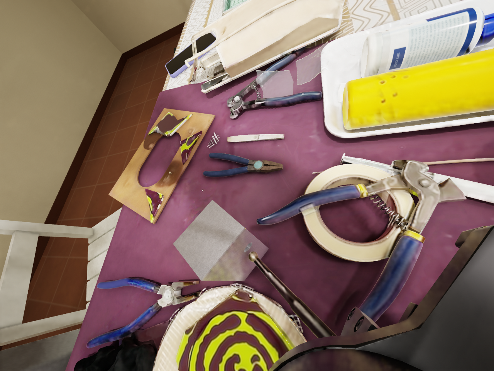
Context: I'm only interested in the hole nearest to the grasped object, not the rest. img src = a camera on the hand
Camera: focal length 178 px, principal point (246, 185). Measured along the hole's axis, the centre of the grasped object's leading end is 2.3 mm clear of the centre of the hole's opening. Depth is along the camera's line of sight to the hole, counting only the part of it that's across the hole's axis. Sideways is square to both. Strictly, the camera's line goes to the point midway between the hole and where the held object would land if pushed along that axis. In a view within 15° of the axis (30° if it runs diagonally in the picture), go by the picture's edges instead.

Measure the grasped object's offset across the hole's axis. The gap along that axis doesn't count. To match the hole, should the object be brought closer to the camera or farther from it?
Closer
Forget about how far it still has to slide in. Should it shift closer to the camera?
Yes
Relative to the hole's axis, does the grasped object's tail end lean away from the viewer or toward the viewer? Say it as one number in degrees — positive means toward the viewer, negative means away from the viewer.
+12
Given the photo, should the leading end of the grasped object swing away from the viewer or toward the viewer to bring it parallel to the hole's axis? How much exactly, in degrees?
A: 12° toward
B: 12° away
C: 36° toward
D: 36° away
A
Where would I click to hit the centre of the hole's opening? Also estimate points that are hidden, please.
(248, 247)
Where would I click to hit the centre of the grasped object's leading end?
(250, 253)
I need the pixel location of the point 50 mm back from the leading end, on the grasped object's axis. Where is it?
(288, 293)
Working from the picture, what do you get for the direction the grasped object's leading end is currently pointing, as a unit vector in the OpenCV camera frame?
[-0.61, -0.41, 0.68]
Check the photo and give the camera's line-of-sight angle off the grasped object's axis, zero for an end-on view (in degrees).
61°
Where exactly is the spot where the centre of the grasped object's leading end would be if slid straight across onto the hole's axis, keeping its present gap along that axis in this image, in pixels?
(249, 248)
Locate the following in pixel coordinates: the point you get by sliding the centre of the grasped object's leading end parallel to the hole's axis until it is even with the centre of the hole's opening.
(248, 251)
